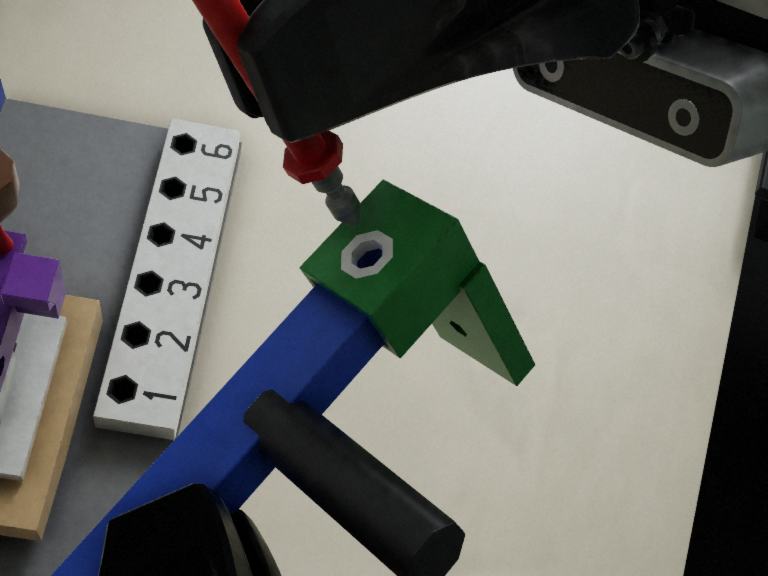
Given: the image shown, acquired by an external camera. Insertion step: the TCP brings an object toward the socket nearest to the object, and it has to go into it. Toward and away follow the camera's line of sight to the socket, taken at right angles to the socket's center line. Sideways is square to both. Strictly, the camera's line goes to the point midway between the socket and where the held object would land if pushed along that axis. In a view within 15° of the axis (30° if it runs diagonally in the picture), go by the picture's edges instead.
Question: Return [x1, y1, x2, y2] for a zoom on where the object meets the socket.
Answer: [240, 120, 430, 310]
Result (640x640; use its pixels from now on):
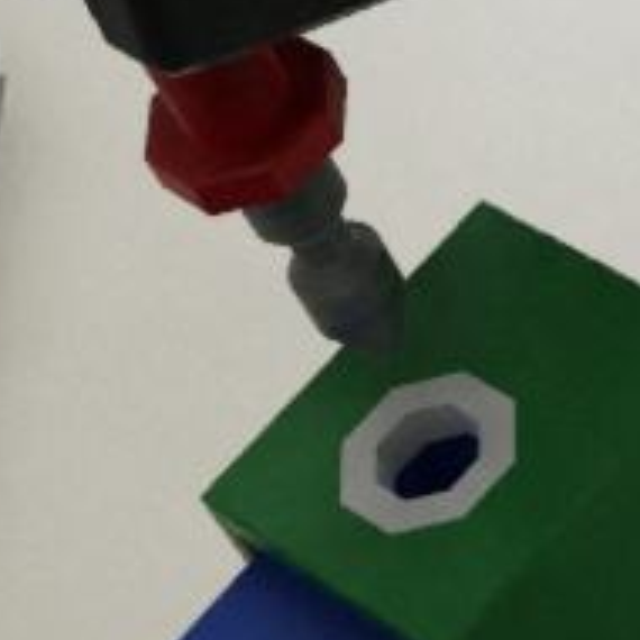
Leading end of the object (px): (382, 337)
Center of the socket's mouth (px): (428, 452)
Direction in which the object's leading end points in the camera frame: [0.36, 0.56, 0.75]
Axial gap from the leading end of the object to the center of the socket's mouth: 2.9 mm
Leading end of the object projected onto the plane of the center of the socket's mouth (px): (401, 367)

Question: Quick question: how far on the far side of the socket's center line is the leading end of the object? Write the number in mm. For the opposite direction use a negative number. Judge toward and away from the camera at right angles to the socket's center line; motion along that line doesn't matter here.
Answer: +7.2

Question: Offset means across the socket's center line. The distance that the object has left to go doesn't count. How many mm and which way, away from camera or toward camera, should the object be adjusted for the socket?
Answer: 7.2 mm toward the camera.
